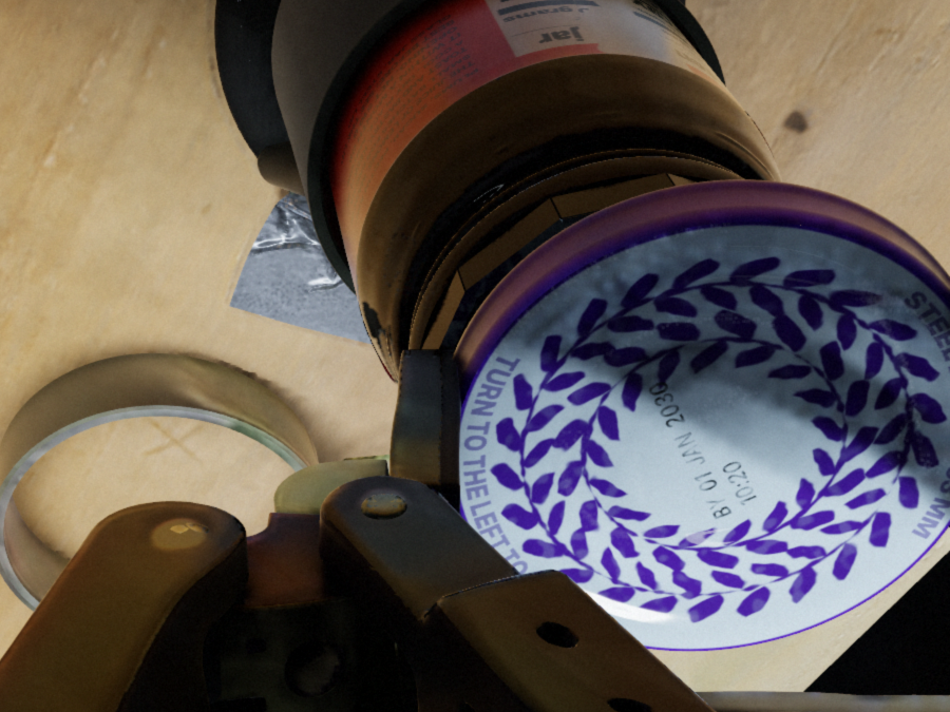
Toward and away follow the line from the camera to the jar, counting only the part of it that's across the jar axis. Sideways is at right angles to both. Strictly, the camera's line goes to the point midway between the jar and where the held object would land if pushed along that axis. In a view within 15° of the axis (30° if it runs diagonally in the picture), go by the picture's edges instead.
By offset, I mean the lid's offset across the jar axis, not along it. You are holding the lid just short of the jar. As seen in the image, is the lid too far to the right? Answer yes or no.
Yes
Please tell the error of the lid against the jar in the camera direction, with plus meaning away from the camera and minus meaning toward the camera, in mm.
-6 mm
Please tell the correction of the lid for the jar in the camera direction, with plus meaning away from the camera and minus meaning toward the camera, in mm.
+6 mm
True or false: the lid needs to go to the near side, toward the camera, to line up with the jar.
False
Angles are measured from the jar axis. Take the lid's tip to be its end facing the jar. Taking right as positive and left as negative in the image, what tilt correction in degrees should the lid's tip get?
-6.6°
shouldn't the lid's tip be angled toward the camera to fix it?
yes
